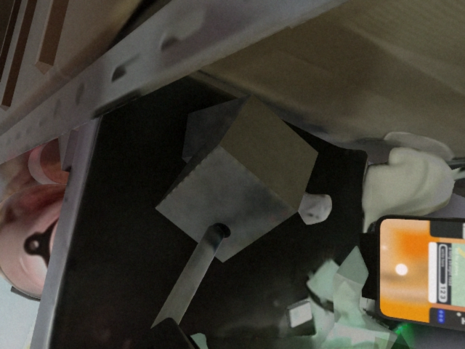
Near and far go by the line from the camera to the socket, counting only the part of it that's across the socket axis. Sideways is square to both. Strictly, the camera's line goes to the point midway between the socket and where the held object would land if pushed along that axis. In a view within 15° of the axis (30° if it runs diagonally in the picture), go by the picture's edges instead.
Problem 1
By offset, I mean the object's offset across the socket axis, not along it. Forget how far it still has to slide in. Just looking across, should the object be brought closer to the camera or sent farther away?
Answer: farther away
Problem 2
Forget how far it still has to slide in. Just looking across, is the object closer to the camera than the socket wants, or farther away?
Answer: closer
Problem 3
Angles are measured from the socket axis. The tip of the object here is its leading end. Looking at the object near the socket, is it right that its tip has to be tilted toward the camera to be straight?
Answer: No
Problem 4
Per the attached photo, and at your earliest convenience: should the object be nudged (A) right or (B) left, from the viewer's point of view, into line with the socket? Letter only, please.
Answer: A
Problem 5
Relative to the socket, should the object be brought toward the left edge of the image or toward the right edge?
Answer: It should be brought toward the right edge.
